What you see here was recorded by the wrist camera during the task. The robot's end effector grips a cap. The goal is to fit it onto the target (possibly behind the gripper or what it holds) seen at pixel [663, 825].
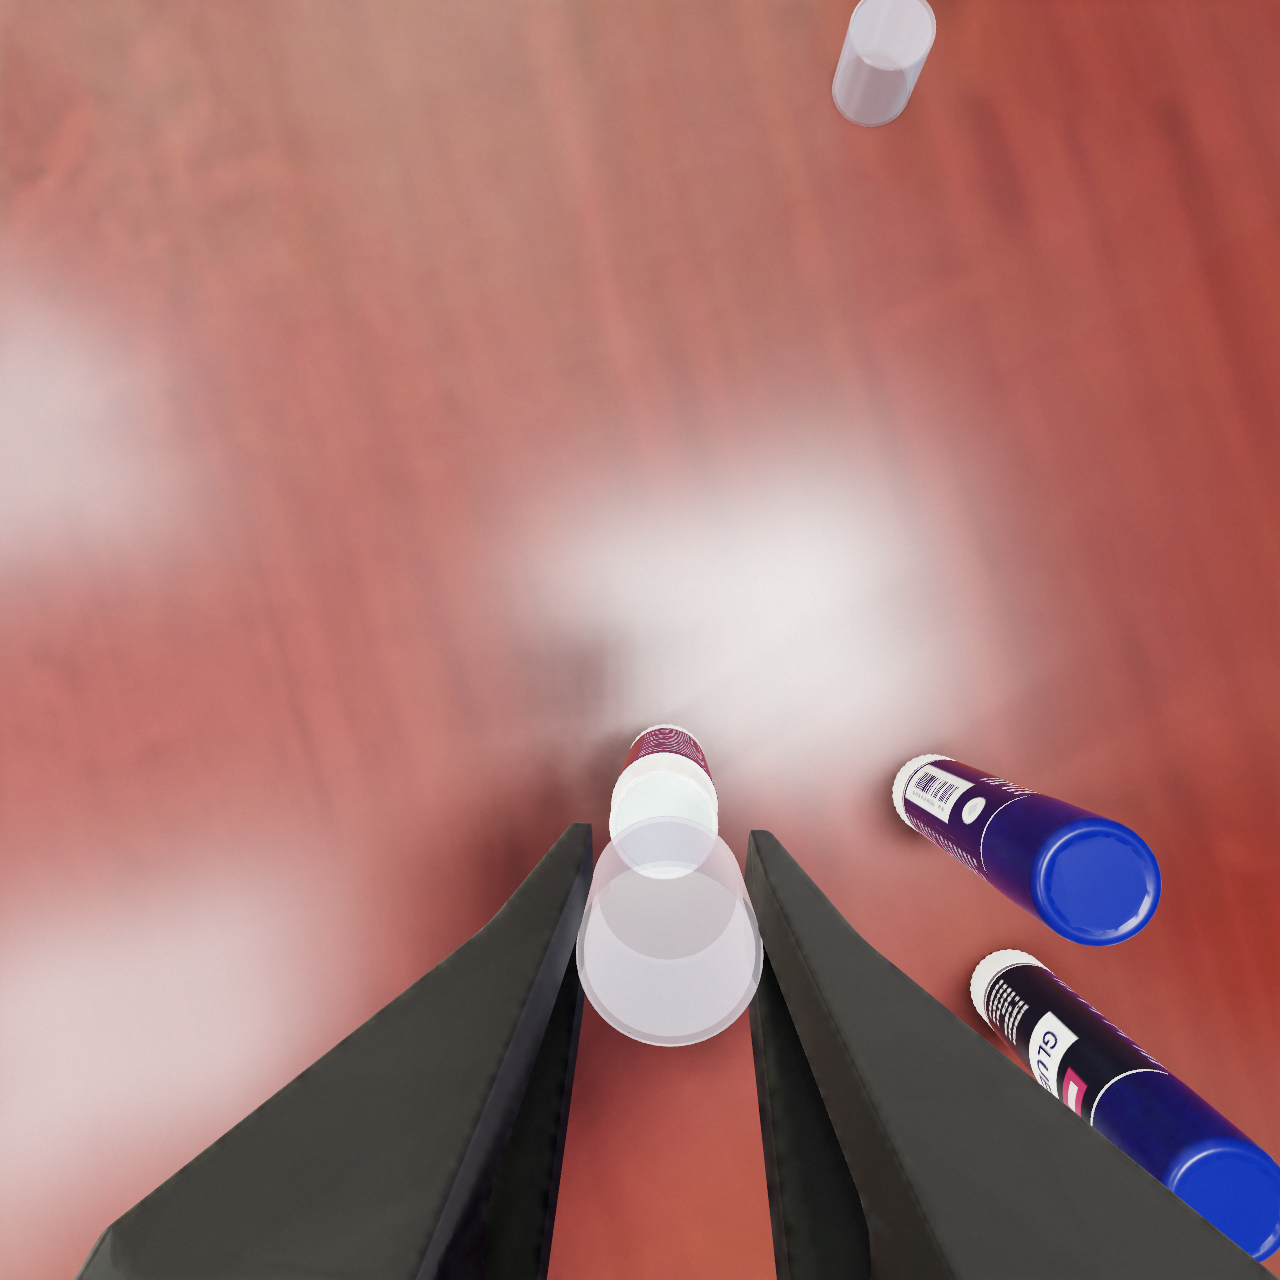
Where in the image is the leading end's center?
(667, 890)
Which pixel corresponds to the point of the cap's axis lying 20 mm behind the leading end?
(669, 941)
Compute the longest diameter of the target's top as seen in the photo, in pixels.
110 px
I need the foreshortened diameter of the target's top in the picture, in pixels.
107 px
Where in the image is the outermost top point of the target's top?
(663, 770)
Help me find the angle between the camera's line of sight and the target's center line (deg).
13°
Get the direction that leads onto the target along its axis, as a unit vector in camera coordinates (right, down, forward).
[0.04, 0.02, 1.00]
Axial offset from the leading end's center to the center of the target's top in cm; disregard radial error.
Can't tell exactly from nearly end-on: roughly 2.00 to 3.70 cm. A side view would help.
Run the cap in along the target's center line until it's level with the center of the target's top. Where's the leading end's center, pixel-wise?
(668, 844)
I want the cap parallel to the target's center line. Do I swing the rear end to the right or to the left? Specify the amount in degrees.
left, 1°
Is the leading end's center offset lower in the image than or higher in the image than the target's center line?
lower
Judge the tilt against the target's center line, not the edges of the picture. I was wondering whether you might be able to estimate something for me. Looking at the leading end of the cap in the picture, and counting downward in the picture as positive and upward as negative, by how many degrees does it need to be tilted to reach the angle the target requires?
+2°
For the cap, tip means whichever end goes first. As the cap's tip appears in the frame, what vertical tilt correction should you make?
Tip tilted down
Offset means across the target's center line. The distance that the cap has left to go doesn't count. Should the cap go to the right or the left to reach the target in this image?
The left
